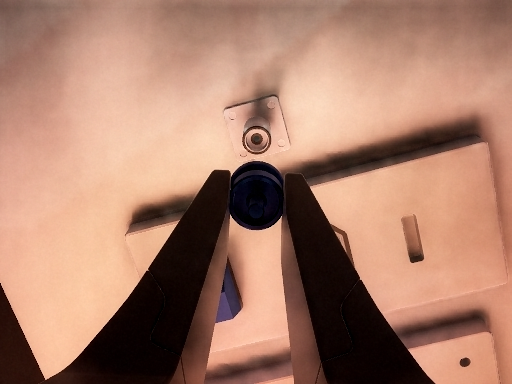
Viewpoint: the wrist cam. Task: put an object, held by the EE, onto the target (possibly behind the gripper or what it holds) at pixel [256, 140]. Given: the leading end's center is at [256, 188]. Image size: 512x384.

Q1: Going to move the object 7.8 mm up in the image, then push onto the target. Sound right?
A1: Not yet. Tilt the object's back end 4.3° down in the image, pivoting on its leading end. Then make that move, and push it straight on.
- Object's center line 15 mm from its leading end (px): [256, 203]
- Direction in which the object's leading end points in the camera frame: [0.01, -0.24, 0.97]
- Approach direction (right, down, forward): [0.01, -0.31, 0.95]
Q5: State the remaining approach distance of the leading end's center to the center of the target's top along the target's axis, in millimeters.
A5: Unclear when looking along the axis: roughly 15 to 32 mm. A side view would help.
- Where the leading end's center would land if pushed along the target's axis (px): [257, 167]
